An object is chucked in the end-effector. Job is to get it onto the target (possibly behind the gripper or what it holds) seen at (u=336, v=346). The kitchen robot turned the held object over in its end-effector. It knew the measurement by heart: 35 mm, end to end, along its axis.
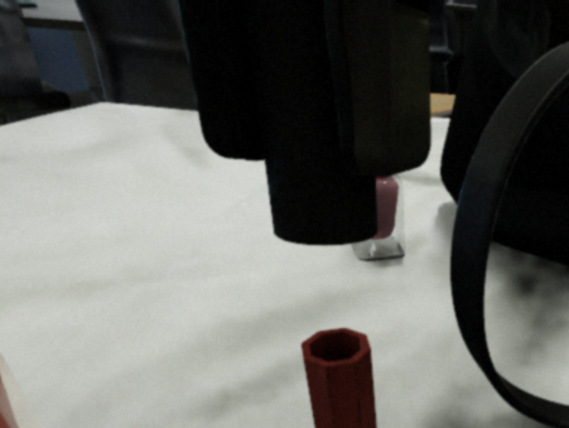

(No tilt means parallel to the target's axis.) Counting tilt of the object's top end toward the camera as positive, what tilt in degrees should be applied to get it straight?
8°

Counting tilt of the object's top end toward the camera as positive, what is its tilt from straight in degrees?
-8°

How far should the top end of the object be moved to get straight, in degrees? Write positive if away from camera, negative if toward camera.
-8°

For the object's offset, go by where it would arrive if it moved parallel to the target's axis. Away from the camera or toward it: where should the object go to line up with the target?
Toward it

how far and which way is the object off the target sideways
0.8 mm right

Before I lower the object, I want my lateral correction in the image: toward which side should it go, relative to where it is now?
The left.

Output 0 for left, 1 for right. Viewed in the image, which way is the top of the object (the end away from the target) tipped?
1
